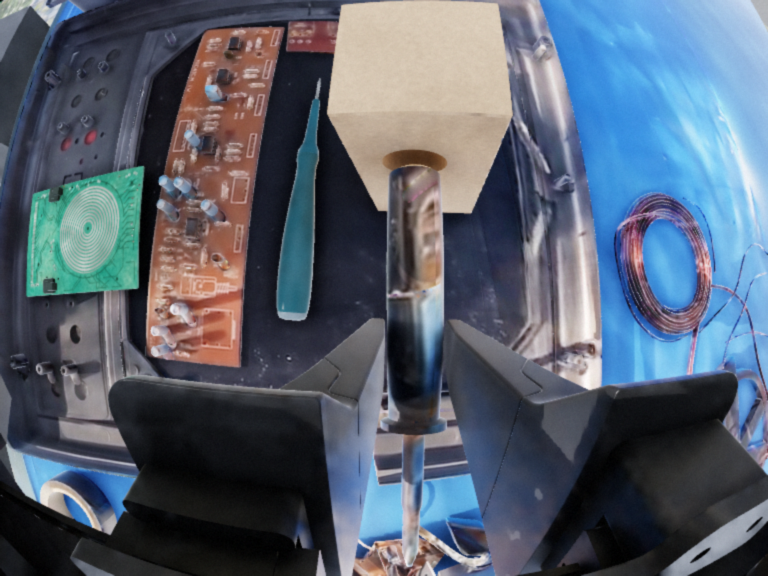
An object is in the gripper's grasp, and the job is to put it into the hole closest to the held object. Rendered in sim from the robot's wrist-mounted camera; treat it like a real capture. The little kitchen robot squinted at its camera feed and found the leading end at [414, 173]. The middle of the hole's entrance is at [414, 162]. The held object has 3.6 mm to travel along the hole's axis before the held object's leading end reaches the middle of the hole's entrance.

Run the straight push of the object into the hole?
Not yet. Swing the object's back end 2° to the left and 6° away from the viewer, pivoting on its leading end. Then guide it straight in.
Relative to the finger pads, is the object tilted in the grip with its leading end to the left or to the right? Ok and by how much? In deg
0°
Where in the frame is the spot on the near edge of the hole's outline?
[414, 149]
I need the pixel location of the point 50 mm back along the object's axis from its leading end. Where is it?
[415, 327]
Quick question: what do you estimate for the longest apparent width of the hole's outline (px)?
66 px
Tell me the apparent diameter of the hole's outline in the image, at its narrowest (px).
25 px
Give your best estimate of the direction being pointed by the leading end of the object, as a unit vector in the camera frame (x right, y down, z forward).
[0.01, -0.99, 0.16]
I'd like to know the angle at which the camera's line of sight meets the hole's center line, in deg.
68°
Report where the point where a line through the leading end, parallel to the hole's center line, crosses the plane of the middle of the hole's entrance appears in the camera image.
[414, 163]
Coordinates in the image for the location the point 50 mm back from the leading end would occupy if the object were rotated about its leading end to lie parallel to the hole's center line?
[409, 327]
